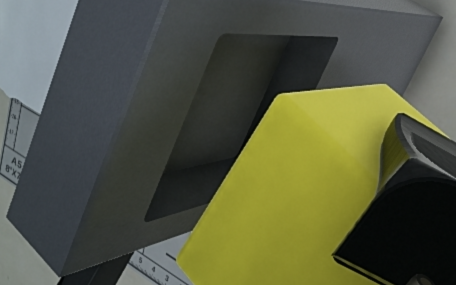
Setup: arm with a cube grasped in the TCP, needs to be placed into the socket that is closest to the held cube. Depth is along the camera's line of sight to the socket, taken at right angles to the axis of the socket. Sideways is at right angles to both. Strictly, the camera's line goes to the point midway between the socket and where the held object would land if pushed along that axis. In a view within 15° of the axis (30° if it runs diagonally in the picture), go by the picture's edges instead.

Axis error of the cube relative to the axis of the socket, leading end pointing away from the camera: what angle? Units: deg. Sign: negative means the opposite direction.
-4

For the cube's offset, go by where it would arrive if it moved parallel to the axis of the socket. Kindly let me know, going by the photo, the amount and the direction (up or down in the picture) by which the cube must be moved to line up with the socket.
Up, 3.2 mm

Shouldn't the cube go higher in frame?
Yes

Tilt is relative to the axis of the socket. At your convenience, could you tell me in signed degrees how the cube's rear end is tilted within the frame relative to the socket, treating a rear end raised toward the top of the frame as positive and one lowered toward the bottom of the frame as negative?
-7°

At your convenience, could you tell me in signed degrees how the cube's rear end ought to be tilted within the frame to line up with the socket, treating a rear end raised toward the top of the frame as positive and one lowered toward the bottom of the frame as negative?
+7°
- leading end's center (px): (286, 163)
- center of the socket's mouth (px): (249, 122)
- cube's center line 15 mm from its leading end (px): (320, 197)
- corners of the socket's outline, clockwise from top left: (220, 33), (340, 36), (270, 184), (141, 223)
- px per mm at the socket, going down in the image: 3.2
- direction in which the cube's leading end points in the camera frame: [-0.69, -0.61, 0.40]
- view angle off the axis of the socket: 61°

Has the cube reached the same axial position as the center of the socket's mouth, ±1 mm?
no
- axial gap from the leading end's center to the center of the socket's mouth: 18.1 mm
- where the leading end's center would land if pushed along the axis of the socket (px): (244, 131)
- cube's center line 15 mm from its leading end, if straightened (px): (323, 192)
